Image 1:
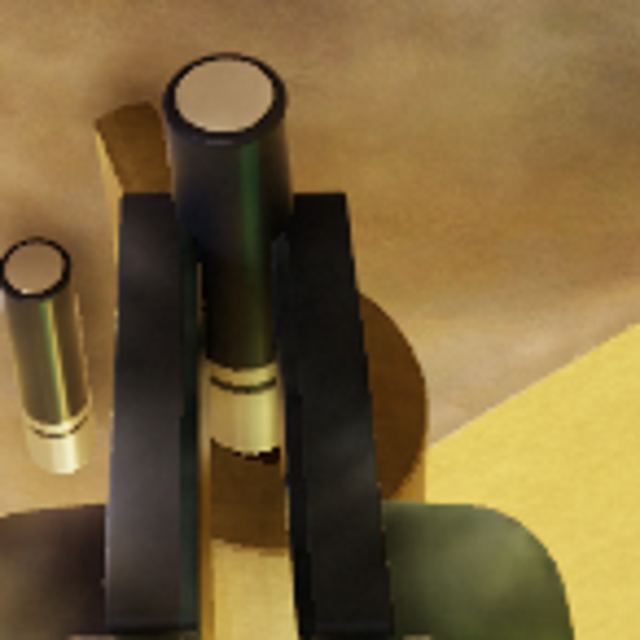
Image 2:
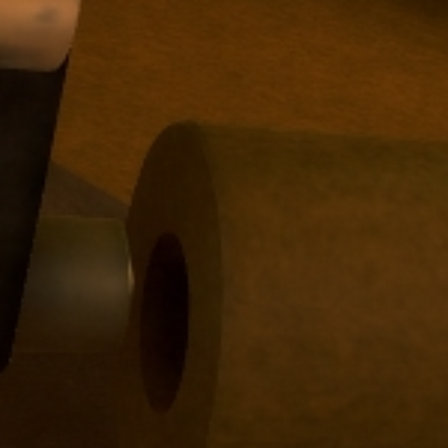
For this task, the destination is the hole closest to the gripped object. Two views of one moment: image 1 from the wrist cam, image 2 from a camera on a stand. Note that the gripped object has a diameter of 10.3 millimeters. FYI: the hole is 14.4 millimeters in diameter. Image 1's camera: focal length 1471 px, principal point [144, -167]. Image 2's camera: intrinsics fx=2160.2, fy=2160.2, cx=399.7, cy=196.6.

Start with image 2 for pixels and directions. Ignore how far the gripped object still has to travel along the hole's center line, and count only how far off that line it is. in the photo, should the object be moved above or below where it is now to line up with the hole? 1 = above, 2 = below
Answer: 2

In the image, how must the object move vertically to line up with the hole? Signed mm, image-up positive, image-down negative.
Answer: -2.7 mm

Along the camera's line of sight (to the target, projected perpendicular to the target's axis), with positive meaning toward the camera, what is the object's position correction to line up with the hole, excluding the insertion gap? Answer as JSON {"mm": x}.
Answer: {"mm": -3.5}

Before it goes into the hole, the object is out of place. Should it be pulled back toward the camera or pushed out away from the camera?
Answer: Pushed out
